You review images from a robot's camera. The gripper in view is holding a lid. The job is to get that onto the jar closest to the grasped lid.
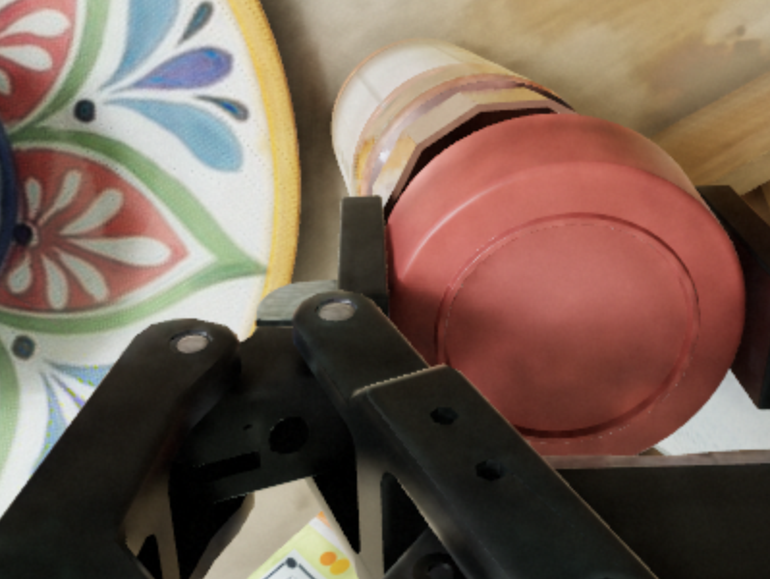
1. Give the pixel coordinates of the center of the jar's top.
(516, 232)
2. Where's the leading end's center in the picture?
(542, 270)
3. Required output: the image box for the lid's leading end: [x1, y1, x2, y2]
[377, 112, 708, 407]
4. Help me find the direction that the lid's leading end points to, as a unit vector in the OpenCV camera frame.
[0.00, -0.39, 0.92]
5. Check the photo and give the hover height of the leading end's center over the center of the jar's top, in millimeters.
13
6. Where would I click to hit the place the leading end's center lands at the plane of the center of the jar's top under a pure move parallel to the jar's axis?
(521, 248)
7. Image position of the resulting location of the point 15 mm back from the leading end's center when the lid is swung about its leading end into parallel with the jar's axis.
(571, 300)
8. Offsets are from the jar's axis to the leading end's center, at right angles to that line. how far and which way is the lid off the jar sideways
1 mm right
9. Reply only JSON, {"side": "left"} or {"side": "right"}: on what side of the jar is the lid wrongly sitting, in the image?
{"side": "right"}
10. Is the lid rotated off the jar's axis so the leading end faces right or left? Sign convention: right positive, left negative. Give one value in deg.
6
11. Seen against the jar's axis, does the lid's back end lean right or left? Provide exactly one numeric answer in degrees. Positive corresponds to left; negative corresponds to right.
6
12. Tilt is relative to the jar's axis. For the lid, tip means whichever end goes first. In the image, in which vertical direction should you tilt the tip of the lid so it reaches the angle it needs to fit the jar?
Down
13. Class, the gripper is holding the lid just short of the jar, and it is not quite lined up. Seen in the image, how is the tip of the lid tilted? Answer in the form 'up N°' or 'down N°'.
up 10°
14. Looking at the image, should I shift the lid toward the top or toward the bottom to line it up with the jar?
Shift it toward the top of the image.
